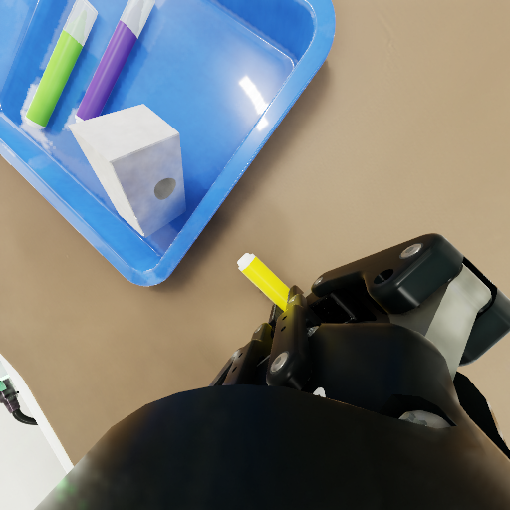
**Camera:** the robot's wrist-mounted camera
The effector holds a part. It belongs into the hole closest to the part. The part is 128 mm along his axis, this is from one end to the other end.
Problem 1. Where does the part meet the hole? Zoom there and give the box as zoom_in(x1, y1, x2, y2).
zoom_in(100, 130, 300, 330)
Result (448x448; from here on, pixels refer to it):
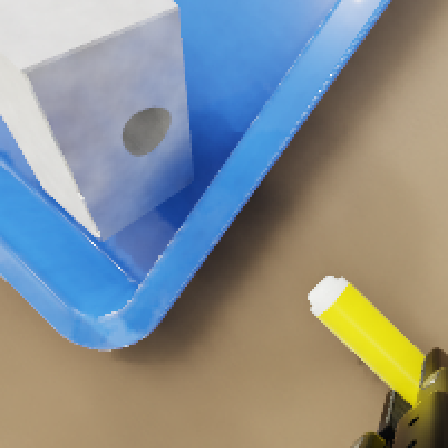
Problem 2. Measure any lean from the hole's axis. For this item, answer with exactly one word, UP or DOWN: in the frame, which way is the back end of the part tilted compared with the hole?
DOWN
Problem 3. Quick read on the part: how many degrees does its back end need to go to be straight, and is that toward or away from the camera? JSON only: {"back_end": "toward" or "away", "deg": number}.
{"back_end": "toward", "deg": 13}
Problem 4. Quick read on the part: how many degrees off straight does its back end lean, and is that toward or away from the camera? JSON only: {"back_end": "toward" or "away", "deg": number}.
{"back_end": "away", "deg": 13}
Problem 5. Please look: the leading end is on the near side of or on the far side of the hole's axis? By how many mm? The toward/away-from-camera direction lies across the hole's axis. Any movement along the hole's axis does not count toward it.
1.7 mm to the far side
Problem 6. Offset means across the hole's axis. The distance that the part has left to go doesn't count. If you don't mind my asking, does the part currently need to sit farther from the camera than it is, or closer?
closer
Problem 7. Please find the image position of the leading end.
(317, 285)
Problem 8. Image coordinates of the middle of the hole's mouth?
(147, 131)
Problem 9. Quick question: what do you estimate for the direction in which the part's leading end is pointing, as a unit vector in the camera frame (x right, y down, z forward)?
[-0.72, -0.69, -0.11]
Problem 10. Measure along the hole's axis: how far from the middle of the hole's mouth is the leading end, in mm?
78.8 mm
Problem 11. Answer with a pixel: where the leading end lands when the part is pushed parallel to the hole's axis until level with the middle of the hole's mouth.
(146, 136)
